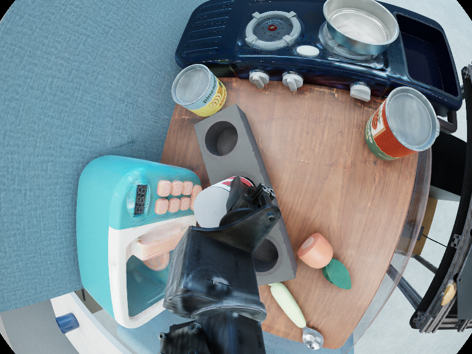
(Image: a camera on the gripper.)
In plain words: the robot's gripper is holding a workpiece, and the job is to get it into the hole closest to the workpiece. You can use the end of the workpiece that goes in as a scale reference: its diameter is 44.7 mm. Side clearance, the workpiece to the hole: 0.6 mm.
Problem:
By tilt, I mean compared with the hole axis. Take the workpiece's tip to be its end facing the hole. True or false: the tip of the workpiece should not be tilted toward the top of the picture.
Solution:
True
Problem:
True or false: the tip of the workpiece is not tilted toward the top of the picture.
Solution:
False
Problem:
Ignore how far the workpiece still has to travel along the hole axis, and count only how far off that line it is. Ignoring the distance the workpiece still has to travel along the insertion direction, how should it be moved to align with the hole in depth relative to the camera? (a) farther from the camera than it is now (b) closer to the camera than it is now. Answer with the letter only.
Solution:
a
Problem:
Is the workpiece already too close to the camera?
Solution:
Yes
